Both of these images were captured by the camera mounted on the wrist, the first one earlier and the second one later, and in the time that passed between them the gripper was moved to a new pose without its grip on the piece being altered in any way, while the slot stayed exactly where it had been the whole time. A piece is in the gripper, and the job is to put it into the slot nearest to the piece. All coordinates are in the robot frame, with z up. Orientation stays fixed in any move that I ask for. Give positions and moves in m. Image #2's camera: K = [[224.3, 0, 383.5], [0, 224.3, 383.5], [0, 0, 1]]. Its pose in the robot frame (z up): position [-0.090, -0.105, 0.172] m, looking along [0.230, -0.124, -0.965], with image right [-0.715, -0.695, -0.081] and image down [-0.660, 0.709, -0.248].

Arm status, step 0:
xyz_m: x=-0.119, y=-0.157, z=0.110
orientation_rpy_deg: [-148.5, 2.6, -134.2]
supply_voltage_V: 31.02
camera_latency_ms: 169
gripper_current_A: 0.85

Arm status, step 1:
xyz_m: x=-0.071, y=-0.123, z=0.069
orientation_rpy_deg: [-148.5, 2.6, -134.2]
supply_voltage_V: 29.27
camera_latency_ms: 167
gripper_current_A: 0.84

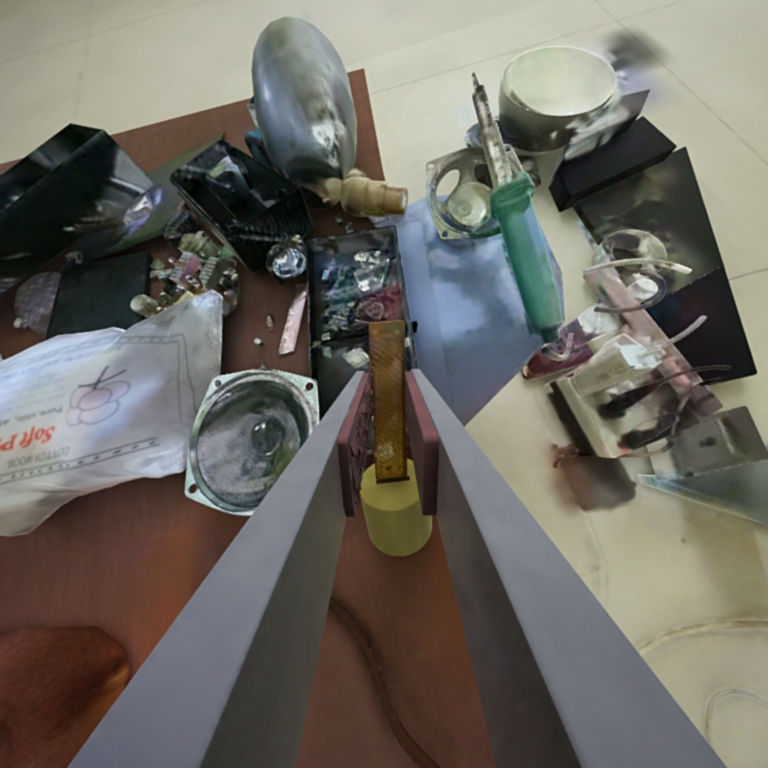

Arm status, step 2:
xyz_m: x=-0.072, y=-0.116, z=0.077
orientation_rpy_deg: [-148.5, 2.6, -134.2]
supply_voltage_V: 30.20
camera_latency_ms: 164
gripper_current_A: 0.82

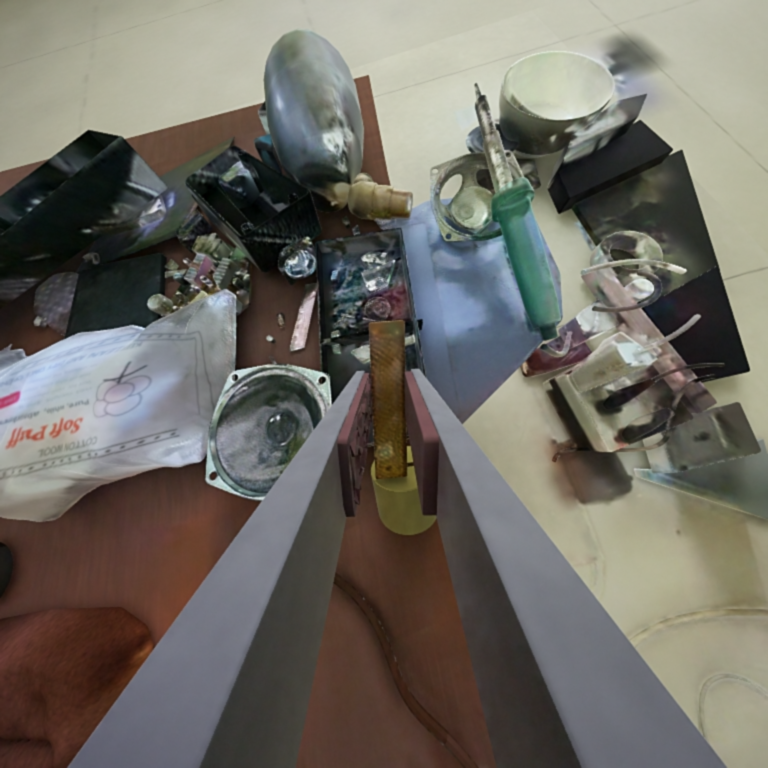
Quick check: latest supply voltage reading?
30.20 V
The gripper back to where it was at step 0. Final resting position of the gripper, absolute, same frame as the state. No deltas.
x=-0.119, y=-0.157, z=0.110
